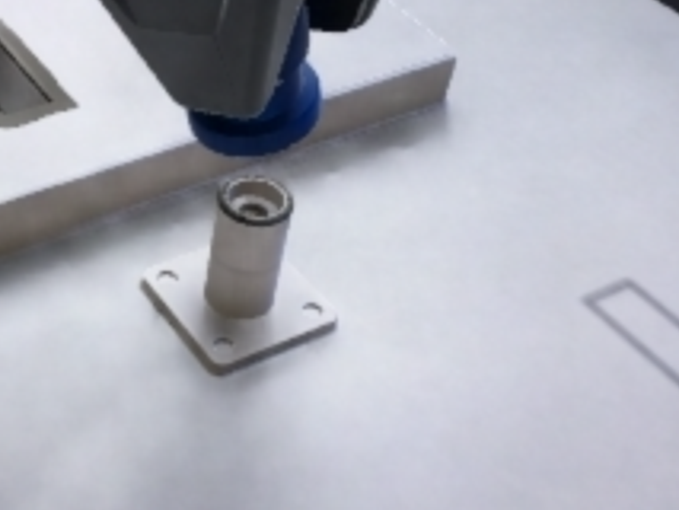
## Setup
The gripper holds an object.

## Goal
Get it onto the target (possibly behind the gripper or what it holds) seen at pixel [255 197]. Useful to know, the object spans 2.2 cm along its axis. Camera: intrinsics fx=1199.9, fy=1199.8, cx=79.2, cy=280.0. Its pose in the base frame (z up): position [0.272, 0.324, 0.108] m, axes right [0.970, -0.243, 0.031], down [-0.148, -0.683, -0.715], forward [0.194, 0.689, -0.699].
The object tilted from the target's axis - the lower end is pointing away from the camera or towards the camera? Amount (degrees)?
10° away

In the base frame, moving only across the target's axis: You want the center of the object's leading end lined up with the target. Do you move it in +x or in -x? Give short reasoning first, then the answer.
Move right ≈ 1.6 mm, along [0.90, -0.44, 0.00]
Move away from the camera ≈ -1.5 mm, along [0.44, 0.90, 0.00]
x: 1.6 × 0.9 + -1.5 × 0.44 = 0.8 mm
=> +x

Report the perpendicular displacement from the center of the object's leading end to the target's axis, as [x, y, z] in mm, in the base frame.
[0.8, -2.0, 0.0]

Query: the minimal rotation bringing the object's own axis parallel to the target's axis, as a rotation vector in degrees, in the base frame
[-3, 16, 0]

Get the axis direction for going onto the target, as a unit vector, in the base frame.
[0.00, 0.00, -1.00]

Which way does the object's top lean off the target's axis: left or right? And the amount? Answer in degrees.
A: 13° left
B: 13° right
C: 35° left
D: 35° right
A

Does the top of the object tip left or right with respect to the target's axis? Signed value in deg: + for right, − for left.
-13
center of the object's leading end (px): (254, 112)
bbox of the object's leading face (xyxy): [188, 66, 322, 161]
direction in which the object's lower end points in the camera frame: [0.22, 0.61, 0.76]
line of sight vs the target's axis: 50°
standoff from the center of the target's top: 10.1 mm
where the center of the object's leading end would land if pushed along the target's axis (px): (242, 186)
